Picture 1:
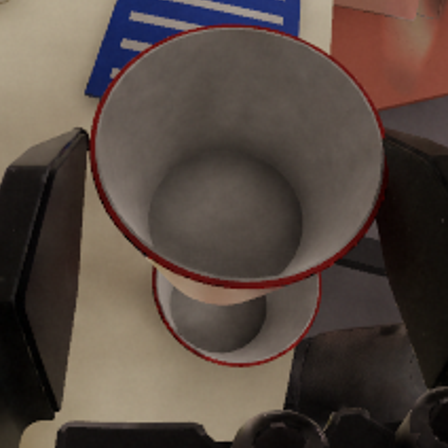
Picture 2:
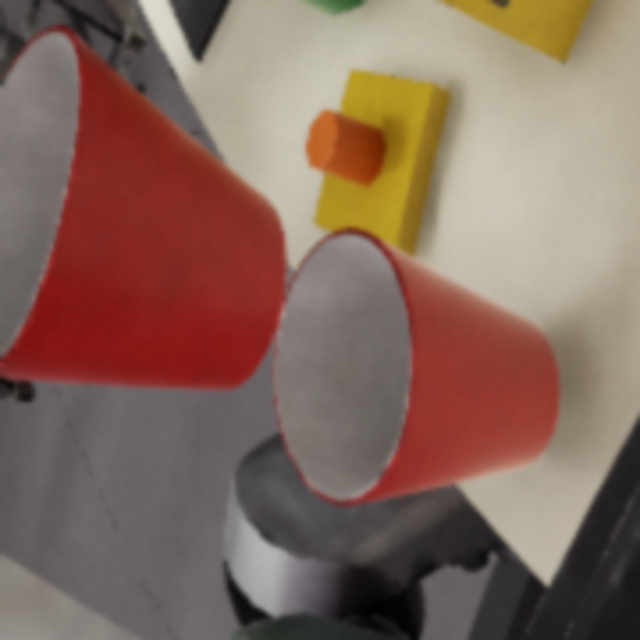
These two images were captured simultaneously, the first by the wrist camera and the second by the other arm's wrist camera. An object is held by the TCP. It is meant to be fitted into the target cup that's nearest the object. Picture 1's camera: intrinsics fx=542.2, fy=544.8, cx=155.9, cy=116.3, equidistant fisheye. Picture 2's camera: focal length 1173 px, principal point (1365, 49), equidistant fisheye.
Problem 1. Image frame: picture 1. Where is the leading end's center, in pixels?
(222, 238)

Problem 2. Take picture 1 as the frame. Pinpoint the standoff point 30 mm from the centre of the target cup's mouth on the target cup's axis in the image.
(263, 250)

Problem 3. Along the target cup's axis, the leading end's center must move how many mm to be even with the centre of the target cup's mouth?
29.9 mm

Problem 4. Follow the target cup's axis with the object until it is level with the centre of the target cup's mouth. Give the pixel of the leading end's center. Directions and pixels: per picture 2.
(357, 318)

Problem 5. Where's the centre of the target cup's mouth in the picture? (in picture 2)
(337, 365)

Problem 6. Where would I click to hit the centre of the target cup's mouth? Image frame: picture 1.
(239, 280)

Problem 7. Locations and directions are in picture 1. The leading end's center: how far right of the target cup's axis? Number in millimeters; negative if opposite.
-10.8

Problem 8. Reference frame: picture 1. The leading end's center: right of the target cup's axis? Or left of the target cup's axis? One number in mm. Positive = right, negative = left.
-10.8

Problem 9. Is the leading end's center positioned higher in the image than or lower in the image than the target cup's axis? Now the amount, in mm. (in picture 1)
Higher, 3.4 mm

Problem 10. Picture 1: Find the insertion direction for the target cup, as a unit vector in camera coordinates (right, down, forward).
[-0.07, 0.52, 0.85]

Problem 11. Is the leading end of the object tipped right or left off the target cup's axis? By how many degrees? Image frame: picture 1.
Right, 6 deg

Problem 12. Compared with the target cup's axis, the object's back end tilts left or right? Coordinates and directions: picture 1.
Left

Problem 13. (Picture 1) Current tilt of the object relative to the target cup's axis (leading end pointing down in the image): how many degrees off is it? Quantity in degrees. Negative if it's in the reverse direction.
2

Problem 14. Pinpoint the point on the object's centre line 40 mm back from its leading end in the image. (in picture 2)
(56, 217)

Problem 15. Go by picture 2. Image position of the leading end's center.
(235, 290)

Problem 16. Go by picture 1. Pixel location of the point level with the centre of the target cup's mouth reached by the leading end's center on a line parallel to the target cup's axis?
(204, 269)

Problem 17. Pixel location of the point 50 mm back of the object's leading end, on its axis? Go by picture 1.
(243, 137)
